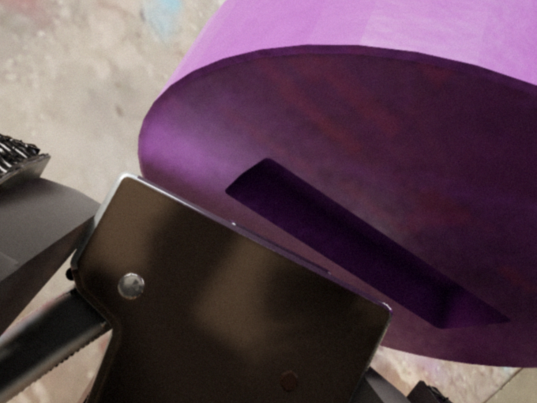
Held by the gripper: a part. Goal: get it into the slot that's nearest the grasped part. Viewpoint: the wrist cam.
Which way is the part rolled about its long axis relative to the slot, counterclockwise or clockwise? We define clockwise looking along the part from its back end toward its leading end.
counterclockwise
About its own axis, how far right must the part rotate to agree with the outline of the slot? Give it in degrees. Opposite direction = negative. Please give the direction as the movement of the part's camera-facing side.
6
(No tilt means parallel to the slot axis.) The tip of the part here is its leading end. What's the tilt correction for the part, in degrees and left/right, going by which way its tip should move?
4° left
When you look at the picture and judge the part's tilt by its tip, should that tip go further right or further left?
The tip should go further left.
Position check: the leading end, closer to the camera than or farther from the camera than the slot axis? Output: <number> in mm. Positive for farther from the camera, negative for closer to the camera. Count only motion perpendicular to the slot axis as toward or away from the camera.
-4
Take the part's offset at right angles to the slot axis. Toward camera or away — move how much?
4 mm away from the camera.
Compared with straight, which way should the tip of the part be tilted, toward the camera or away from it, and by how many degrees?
Away from the camera, 17°
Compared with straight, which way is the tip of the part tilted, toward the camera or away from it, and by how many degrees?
Toward the camera, 17°
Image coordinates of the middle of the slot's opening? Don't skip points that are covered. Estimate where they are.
(365, 254)
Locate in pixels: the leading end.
(257, 235)
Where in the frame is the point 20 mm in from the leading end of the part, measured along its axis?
(224, 304)
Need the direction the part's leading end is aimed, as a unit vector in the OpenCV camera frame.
[0.43, -0.88, 0.21]
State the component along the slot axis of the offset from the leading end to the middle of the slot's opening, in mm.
8
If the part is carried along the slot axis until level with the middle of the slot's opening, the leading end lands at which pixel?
(267, 211)
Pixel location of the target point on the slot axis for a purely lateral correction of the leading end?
(357, 280)
